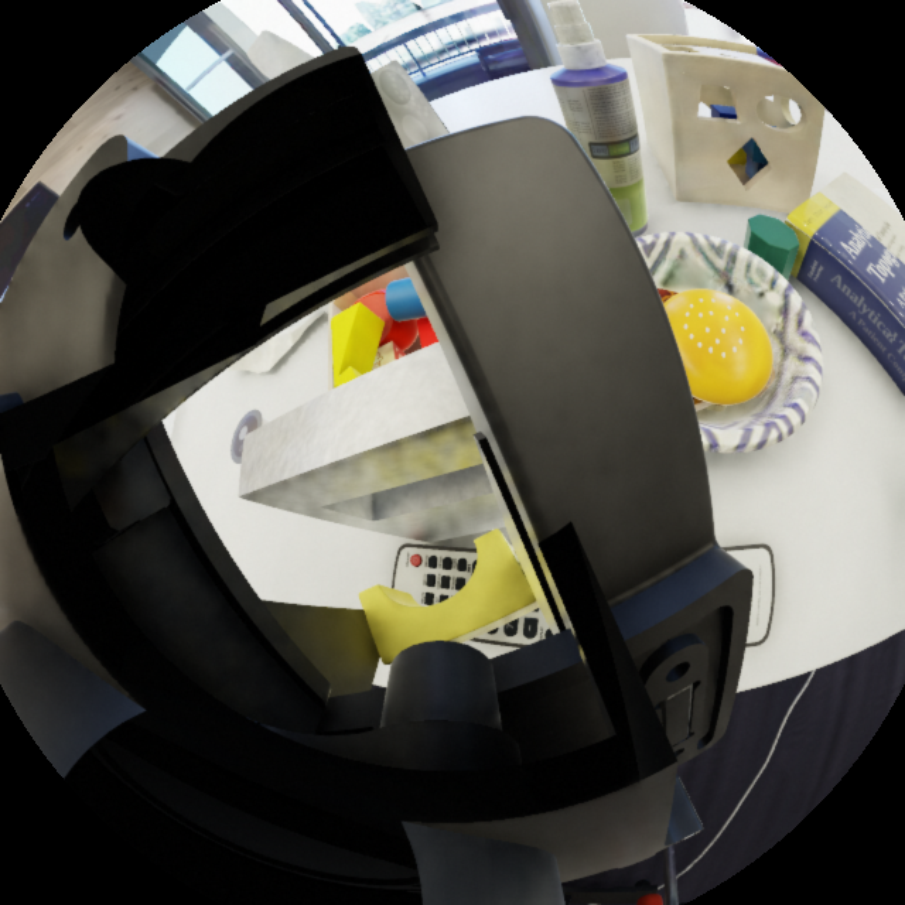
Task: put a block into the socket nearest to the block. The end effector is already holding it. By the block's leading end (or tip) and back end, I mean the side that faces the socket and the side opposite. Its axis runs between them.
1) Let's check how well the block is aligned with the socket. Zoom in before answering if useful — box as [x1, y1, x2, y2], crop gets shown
[260, 360, 590, 690]
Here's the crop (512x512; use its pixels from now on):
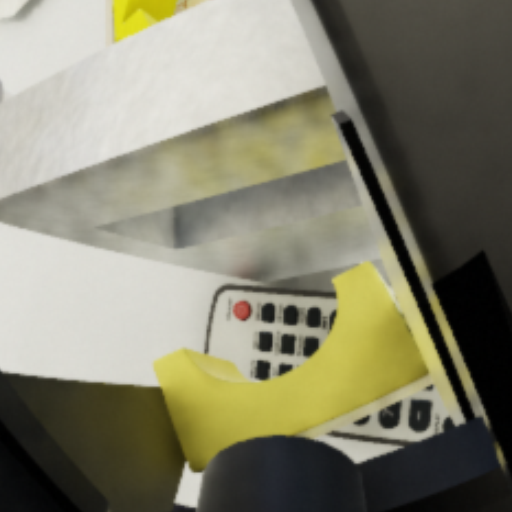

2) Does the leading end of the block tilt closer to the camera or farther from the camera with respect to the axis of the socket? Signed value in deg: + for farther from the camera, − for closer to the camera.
14

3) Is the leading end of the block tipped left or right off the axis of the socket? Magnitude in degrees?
14° left

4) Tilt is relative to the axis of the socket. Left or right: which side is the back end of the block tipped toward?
Right

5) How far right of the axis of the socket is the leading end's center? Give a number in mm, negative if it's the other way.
4.8

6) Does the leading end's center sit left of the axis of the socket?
No

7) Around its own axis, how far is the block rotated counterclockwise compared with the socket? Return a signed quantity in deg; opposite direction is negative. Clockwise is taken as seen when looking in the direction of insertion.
-8

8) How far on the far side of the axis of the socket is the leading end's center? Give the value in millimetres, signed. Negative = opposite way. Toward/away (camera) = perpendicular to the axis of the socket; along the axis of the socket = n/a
24.1

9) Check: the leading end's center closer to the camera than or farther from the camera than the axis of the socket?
Farther
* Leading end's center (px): (275, 324)
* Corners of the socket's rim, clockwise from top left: (92, 227), (348, 157), (395, 197), (175, 249)
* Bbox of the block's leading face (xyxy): [149, 255, 389, 373]
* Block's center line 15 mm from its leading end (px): (297, 377)
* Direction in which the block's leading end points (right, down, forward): [-0.36, -0.75, 0.56]
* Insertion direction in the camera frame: [-0.13, -0.91, 0.39]
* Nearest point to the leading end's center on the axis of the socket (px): (254, 318)
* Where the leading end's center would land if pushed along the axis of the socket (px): (265, 237)
